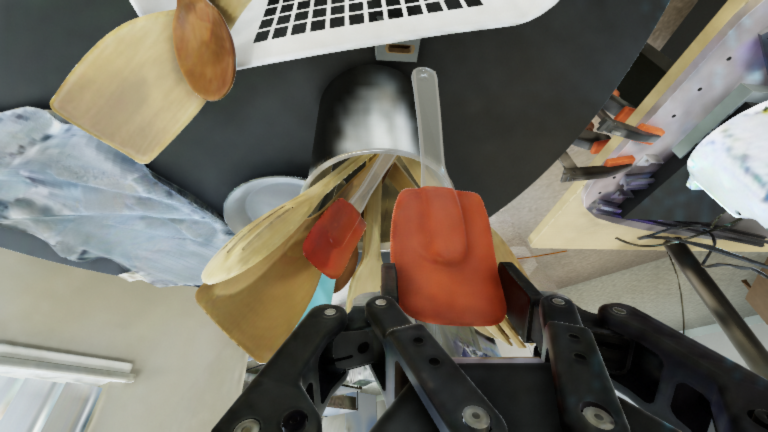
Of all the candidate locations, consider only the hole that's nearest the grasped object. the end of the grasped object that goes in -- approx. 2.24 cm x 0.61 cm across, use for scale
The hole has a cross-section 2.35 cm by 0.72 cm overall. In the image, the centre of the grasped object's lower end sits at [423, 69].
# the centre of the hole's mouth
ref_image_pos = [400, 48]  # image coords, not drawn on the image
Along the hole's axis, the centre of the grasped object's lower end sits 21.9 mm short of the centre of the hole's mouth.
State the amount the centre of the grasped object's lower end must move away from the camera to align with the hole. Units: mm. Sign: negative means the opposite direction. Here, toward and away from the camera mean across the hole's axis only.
-15.8

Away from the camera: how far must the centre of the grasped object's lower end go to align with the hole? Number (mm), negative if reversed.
-15.8

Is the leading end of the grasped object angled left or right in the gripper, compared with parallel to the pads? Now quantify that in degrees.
Right, 1 deg

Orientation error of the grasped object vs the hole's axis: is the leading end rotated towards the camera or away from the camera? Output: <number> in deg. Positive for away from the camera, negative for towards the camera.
3

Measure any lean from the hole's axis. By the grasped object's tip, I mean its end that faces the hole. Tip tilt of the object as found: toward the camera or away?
As found, the tip is tilted 3° away from the camera.

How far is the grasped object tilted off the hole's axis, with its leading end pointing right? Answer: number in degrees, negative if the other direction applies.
4

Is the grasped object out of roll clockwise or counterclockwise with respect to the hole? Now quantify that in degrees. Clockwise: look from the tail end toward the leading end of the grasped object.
Counterclockwise, 2 deg

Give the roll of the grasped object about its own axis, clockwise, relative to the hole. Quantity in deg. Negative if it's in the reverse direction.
-2
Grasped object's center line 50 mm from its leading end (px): [426, 95]
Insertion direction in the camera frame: [-0.07, -0.78, 0.62]
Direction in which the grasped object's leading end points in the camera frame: [0.02, -0.76, 0.64]
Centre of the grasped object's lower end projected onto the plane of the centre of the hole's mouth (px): [419, 58]
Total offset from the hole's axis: 22.8 mm
